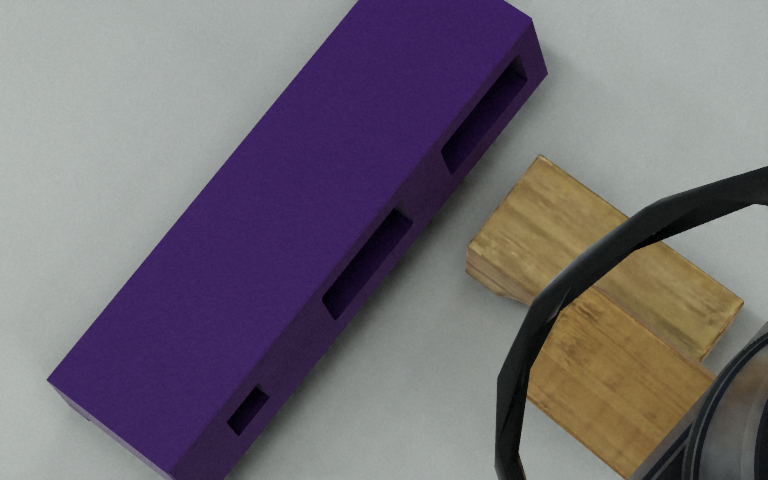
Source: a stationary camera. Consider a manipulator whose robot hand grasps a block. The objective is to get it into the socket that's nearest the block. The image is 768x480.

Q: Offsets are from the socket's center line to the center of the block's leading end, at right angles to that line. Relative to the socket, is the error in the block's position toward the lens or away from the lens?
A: Away from the lens

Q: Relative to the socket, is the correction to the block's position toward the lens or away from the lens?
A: Toward the lens

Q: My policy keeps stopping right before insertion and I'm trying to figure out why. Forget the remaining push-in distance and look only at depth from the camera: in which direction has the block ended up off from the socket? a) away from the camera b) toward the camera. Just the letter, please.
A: a

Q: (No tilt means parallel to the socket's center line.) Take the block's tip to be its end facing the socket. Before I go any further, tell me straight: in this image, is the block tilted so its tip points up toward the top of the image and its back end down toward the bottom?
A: Yes

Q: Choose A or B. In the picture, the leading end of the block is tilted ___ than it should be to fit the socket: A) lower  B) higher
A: B

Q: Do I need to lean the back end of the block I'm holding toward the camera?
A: No.

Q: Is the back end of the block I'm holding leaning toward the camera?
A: Yes.

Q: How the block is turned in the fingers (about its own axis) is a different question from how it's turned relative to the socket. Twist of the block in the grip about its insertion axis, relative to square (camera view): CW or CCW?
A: CCW

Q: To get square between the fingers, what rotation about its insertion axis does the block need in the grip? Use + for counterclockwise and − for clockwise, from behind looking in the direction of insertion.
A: -16°

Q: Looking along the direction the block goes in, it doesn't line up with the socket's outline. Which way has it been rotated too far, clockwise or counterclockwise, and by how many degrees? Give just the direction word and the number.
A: counterclockwise 16

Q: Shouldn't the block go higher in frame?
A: No
